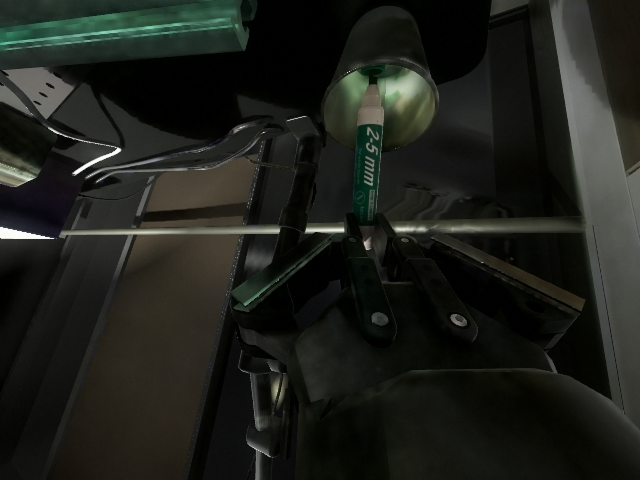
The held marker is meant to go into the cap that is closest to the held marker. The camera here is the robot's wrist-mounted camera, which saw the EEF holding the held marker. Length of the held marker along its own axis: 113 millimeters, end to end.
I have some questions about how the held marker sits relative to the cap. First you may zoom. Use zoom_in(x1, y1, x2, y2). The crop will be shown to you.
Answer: zoom_in(330, 30, 430, 130)
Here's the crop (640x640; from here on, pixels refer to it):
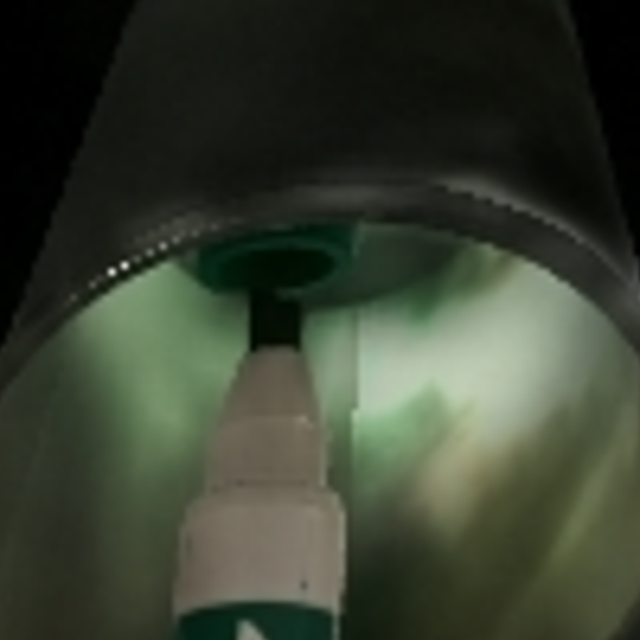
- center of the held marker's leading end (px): (272, 290)
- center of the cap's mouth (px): (274, 270)
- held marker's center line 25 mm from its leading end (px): (253, 563)
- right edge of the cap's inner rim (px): (336, 265)
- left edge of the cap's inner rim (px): (212, 274)
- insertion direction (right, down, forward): [-0.01, -0.95, -0.31]
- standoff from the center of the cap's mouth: 4 mm

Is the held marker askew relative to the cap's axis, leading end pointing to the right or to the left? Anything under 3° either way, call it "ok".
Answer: ok

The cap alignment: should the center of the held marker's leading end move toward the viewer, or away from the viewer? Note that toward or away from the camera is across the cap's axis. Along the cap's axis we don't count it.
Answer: away

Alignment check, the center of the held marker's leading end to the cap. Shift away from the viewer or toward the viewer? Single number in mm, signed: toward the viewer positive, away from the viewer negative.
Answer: -6
